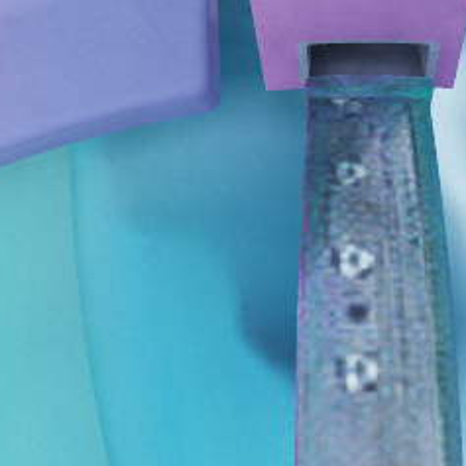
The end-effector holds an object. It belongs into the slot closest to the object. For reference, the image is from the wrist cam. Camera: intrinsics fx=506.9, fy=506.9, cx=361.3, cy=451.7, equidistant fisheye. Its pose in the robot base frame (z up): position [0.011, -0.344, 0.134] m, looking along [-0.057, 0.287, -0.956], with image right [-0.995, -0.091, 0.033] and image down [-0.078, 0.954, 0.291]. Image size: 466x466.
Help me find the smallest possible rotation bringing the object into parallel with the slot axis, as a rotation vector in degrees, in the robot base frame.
[0, -1, 1]
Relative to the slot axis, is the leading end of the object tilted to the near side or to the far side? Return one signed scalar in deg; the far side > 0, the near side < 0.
0
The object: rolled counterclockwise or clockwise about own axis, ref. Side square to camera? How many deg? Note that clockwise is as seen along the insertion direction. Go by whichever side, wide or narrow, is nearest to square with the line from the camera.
clockwise, 3 degrees
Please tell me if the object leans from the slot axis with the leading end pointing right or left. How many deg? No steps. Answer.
right, 1 degree
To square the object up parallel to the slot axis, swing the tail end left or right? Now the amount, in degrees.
right, 1 degree
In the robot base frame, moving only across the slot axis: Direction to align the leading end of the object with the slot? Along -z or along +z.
-z
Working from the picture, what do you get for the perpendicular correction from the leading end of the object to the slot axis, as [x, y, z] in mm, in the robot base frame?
[-0.7, 1.2, -2.5]
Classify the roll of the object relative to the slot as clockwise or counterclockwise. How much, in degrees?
0 degrees
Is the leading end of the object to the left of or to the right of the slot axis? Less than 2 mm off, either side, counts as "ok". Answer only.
ok
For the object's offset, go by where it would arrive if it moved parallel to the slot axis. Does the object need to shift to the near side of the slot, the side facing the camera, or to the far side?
far
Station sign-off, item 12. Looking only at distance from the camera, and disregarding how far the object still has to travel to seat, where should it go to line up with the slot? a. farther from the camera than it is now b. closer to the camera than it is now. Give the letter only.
a
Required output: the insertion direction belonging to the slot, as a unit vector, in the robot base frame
[0.10, -0.89, -0.44]
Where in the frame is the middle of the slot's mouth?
x=368, y=60
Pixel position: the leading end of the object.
x=369, y=89
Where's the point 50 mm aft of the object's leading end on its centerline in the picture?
x=373, y=204
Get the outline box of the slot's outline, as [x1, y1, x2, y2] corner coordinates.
[306, 44, 430, 79]
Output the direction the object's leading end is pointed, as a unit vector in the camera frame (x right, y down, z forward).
[-0.01, -0.99, 0.16]
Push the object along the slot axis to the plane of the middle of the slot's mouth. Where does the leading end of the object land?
x=366, y=54
